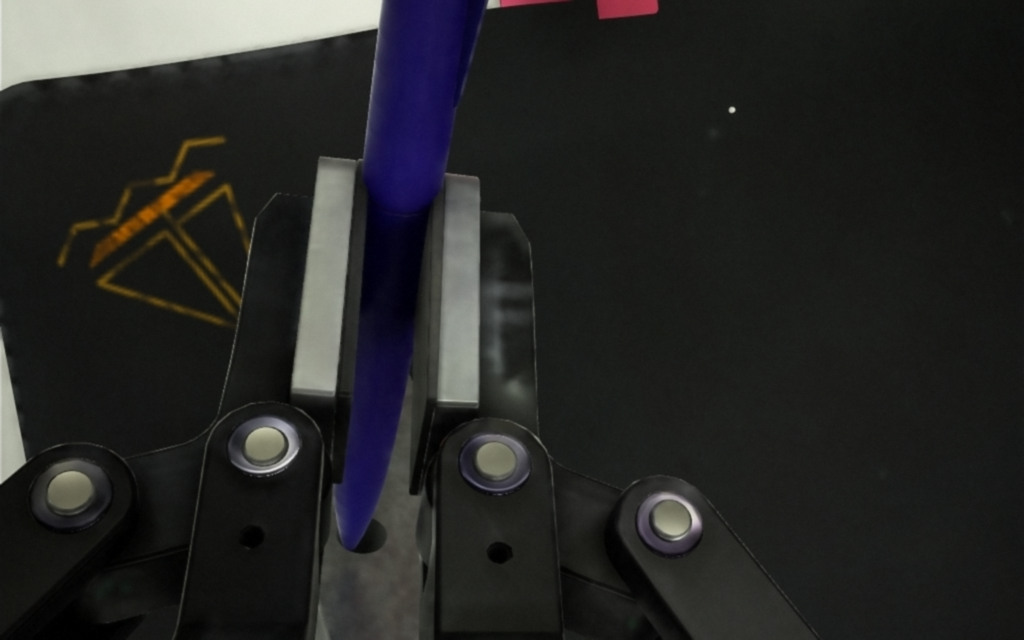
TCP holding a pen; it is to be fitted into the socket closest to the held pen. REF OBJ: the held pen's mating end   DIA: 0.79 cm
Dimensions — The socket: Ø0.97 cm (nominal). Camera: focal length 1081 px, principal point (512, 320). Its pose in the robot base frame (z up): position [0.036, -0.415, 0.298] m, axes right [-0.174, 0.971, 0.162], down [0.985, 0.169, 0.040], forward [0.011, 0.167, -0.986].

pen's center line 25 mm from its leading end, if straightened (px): (364, 444)

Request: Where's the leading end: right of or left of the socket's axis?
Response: left

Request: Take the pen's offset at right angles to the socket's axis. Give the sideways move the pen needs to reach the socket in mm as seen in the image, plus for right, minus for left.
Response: +2 mm

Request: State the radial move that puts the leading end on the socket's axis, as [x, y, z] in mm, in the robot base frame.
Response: [-3.2, 2.1, -4.7]
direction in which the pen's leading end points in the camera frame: [-0.18, 0.67, 0.72]
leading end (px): (349, 544)

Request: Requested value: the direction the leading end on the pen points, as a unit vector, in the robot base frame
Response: [0.69, 0.05, -0.72]

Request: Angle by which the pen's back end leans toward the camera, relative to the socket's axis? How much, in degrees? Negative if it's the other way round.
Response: 13

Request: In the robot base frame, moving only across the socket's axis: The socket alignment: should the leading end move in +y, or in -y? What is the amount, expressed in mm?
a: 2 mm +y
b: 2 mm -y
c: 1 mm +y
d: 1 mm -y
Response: a
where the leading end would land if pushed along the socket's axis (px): (347, 555)

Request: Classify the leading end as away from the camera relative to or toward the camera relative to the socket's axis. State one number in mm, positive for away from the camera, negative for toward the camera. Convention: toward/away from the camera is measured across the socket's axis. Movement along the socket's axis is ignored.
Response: -6

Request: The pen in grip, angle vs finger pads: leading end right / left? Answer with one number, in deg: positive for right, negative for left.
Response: -1
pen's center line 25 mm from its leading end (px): (360, 468)
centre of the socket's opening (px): (361, 534)

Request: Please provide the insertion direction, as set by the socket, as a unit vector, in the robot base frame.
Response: [0.84, 0.05, -0.55]
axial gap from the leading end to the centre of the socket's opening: 3 mm
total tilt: 13°
